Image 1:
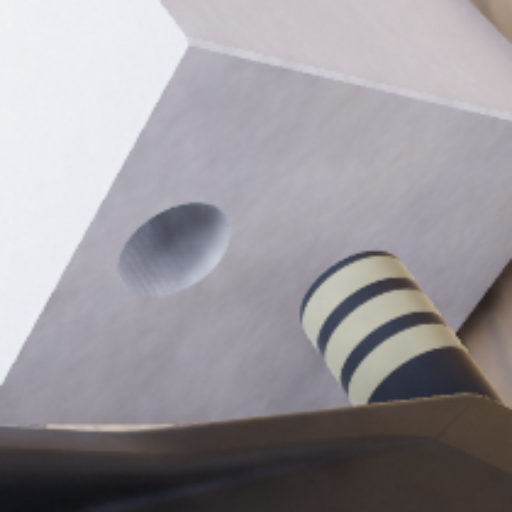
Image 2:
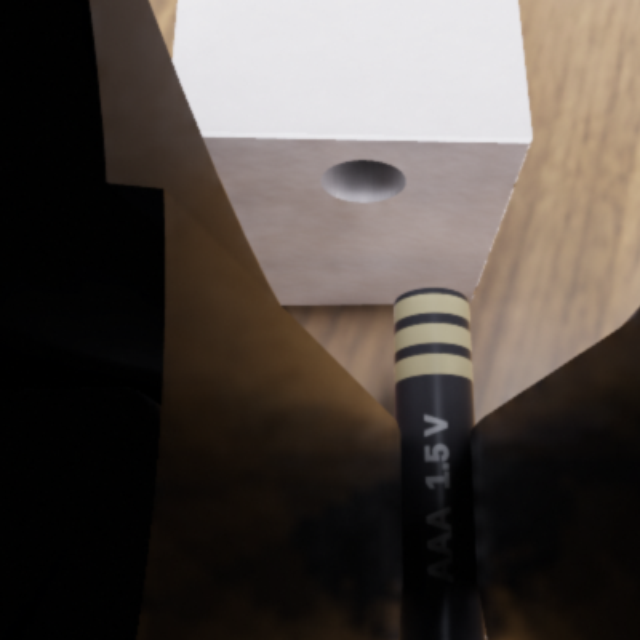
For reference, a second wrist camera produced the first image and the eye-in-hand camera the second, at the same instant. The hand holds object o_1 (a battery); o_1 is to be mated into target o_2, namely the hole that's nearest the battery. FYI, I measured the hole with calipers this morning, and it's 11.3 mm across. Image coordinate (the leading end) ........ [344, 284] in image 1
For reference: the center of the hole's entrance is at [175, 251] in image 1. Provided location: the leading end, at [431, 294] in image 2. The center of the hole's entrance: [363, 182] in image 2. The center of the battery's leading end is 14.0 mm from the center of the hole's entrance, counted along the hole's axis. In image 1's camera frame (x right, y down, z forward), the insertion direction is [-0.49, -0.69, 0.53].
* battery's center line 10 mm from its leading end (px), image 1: [401, 366]
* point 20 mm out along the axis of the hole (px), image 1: [277, 406]
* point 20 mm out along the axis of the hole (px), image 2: [366, 322]
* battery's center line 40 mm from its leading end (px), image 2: [440, 609]
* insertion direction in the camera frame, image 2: [-0.06, -0.93, 0.37]
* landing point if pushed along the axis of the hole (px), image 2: [426, 203]
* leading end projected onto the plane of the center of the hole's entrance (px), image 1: [268, 182]
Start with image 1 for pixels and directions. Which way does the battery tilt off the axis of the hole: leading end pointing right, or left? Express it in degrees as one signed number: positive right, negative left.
2
